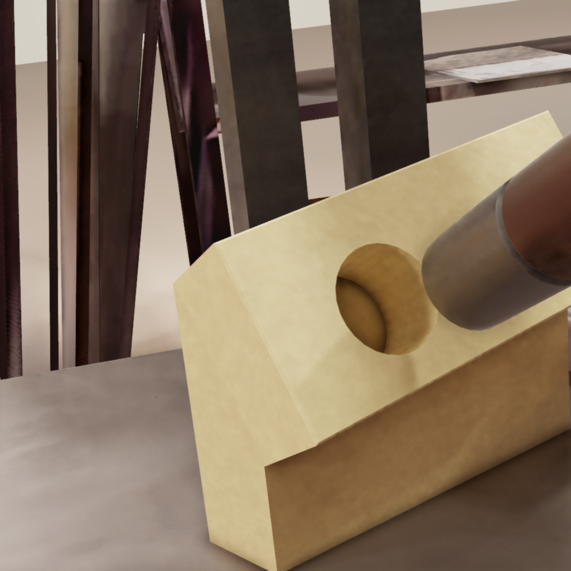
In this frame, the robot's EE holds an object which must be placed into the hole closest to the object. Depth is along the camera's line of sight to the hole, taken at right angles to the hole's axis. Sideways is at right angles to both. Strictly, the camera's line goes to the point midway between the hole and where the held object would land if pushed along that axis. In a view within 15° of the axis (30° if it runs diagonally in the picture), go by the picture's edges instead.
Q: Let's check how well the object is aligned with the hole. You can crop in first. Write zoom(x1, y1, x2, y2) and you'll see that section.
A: zoom(241, 140, 571, 470)
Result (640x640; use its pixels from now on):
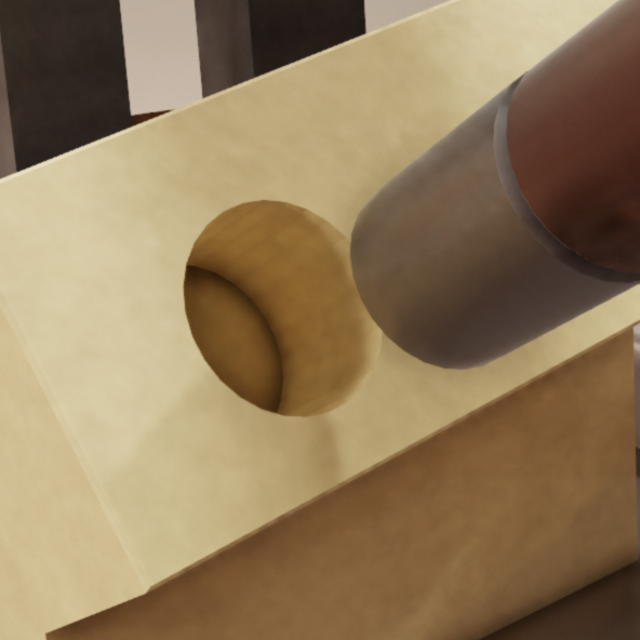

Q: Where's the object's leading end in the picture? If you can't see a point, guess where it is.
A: (433, 276)

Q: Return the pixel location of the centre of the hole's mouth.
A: (285, 306)

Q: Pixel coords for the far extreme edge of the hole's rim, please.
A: (364, 261)

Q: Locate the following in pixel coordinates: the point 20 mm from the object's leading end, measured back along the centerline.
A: (522, 218)

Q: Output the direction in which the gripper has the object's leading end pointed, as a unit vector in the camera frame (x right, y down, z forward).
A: [-0.39, 0.35, 0.85]

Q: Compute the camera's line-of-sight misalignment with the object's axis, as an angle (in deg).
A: 40°

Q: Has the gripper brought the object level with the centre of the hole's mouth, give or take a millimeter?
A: No

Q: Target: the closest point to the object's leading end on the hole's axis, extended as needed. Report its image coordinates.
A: (354, 264)

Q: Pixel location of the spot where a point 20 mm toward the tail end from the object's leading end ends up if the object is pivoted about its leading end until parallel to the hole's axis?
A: (524, 225)

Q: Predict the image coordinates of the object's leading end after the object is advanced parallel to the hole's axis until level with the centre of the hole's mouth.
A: (360, 317)

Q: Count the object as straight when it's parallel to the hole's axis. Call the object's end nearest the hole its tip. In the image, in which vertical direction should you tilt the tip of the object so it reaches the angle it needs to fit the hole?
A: Up

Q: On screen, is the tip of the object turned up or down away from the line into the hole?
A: down

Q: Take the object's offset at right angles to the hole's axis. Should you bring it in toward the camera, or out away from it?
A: In toward the camera

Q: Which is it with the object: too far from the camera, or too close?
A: Too far from the camera, 10 mm.

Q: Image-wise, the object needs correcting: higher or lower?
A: Higher
